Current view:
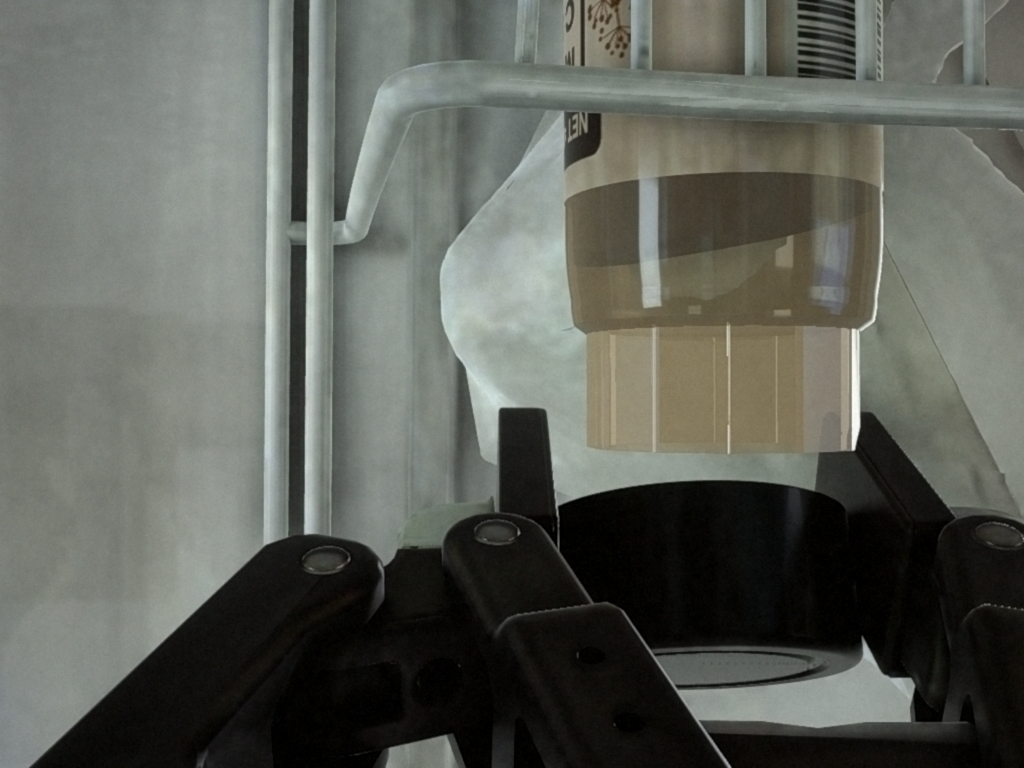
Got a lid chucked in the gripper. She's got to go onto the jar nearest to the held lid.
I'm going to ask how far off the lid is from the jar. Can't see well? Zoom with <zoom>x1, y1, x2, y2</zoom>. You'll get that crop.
<zoom>310, 168, 910, 768</zoom>
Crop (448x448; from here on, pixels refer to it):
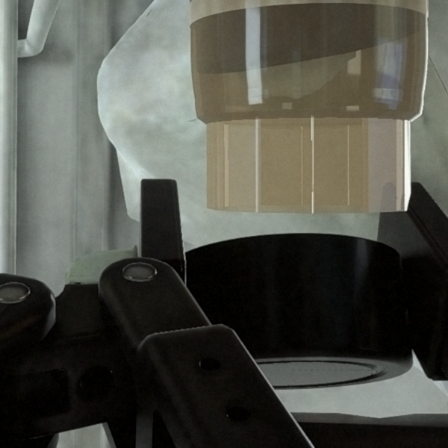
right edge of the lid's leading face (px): (400,260)
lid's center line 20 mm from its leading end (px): (289,373)

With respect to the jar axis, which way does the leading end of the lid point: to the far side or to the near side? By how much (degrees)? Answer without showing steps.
far side, 21°

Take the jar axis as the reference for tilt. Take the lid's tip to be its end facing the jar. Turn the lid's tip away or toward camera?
toward
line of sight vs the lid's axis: 75°
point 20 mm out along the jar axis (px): (305,314)
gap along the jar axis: 10.9 mm

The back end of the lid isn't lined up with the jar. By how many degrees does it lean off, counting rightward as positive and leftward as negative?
+4°

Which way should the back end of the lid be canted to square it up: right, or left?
It should be canted left.
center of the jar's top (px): (306,209)
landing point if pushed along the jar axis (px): (282,209)
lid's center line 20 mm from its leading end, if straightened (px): (281,371)
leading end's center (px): (282,266)
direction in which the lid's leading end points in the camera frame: [-0.01, -0.93, 0.37]
